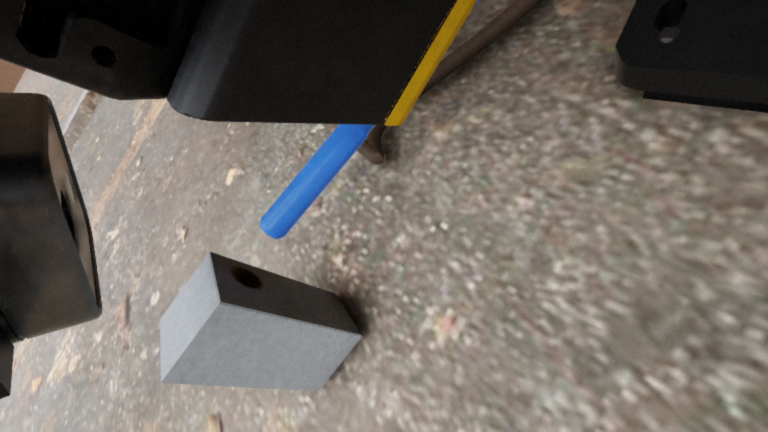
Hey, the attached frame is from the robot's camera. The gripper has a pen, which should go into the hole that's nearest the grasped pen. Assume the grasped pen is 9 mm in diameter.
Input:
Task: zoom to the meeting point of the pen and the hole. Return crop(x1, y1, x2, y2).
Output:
crop(170, 150, 330, 310)
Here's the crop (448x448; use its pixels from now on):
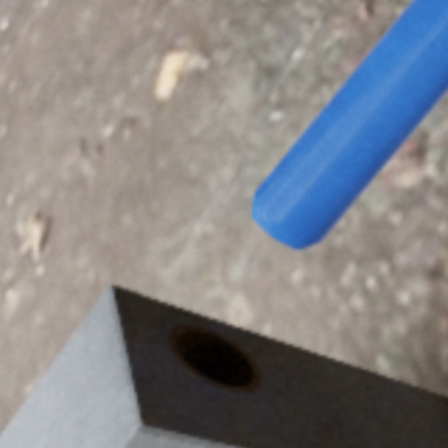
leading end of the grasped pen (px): [277, 229]
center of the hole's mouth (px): [216, 358]
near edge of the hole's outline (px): [203, 375]
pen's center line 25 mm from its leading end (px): [420, 57]
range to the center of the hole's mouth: 11.9 cm
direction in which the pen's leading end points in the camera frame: [-0.64, 0.76, 0.04]
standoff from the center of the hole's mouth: 17.9 mm
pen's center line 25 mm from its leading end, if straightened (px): [409, 50]
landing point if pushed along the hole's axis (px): [186, 353]

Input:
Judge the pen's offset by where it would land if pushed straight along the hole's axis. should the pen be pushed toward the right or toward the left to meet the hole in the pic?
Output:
toward the right

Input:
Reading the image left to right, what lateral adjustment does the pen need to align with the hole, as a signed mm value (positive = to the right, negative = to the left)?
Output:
+2.9 mm

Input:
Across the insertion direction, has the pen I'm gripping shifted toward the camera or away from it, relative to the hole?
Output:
It has shifted toward the camera.

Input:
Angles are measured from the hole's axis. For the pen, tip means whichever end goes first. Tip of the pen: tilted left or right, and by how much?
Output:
Left by 3°

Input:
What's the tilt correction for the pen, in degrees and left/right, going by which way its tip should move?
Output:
3° right
